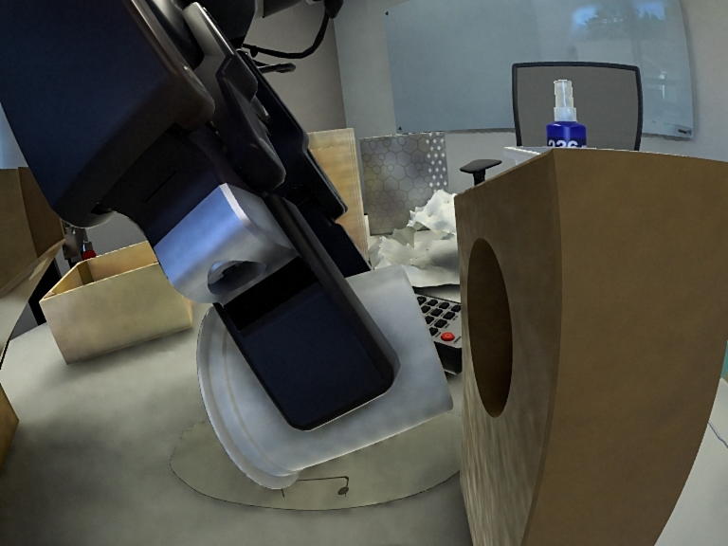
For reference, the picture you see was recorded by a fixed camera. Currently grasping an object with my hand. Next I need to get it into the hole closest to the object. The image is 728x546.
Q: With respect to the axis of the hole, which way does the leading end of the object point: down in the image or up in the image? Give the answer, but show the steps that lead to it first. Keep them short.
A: Leading end at [427, 335]
30 mm back along its center line: [310, 376]
If it were straight, that would be at [303, 342]
The difference has a component of 33.8 px down in the image
At about 4.05 px/mm, that's 33.8 / 4.05 = 8.3 mm
Its tail end leans asin(8.3 / 30) = 16° that way, so its leading end points up in the image
Answer: Up
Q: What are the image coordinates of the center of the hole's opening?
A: [484, 328]
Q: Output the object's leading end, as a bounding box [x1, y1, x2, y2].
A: [400, 262, 454, 408]
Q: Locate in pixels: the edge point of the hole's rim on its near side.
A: [511, 324]
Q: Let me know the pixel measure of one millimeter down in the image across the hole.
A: 4.2
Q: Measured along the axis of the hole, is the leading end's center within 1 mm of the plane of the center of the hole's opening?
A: No
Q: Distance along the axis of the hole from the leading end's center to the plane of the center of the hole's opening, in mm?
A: 13.9 mm
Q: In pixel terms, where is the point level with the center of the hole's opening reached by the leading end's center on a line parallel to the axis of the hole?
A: [485, 329]
